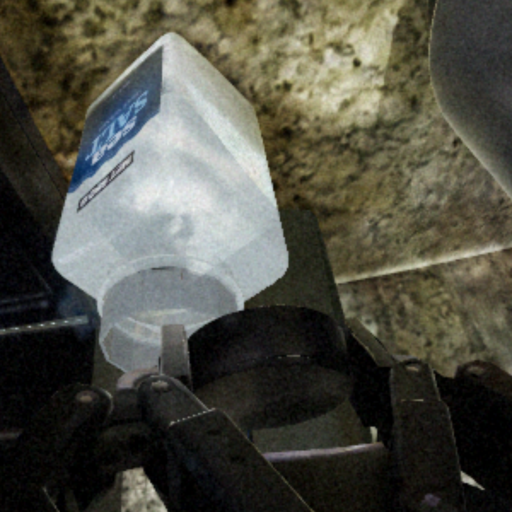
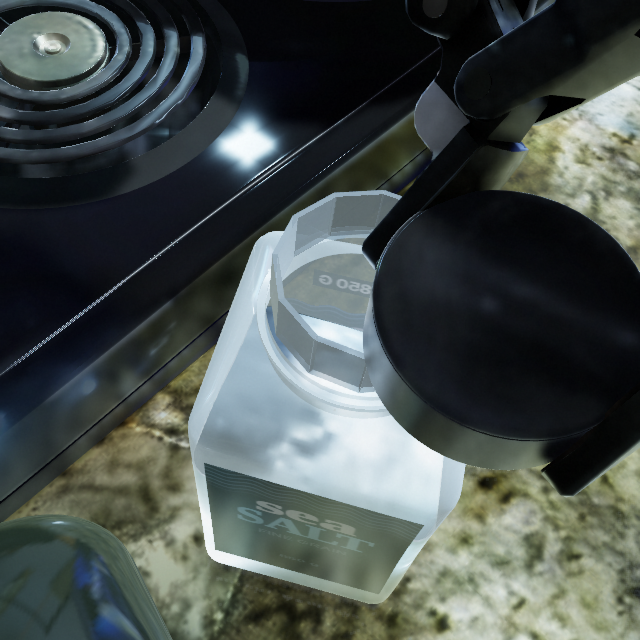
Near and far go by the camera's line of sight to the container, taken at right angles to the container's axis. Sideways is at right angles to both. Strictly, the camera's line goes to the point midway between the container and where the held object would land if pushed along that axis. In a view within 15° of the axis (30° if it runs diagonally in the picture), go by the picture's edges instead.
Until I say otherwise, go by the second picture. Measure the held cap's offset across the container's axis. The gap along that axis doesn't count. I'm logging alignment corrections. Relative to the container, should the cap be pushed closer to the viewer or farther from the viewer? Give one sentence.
It should be pushed farther from the viewer.
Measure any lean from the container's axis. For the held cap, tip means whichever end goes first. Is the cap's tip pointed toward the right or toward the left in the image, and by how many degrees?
Toward the right, 2°
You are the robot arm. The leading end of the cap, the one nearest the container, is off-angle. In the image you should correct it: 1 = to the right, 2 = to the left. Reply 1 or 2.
2
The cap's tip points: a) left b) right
b
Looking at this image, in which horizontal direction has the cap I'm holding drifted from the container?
To the right.
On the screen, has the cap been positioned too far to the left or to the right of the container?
It has been positioned too far to the right.
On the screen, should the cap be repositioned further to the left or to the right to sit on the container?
It should be repositioned further to the left.
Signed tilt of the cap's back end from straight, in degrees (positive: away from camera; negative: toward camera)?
-4°
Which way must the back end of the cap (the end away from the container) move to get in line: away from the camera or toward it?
Away from the camera
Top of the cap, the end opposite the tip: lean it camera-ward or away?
Away
